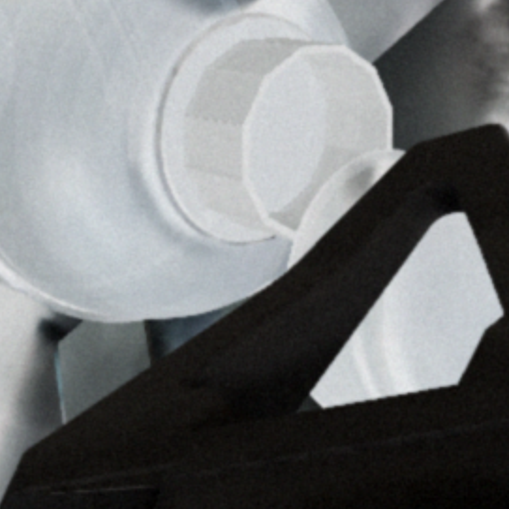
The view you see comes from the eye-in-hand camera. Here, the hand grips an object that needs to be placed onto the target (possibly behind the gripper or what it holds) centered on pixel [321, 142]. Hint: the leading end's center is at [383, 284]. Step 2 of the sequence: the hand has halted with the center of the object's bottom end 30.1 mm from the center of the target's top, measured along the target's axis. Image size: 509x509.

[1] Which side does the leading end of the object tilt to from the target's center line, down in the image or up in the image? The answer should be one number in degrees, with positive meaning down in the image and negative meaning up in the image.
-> +5

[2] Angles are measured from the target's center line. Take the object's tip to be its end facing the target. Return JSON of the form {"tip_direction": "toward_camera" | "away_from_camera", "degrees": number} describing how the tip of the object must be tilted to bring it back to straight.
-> {"tip_direction": "away_from_camera", "degrees": 3}

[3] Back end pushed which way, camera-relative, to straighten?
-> Toward the camera.

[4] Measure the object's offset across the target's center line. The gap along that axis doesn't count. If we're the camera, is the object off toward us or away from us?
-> toward us

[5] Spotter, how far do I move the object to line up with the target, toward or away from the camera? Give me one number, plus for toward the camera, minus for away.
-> -6.8 mm
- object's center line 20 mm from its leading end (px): [484, 303]
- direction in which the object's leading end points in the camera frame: [-0.71, -0.03, 0.70]
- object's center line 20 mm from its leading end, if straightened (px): [478, 313]
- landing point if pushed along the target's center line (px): [264, 247]
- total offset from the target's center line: 21.4 mm
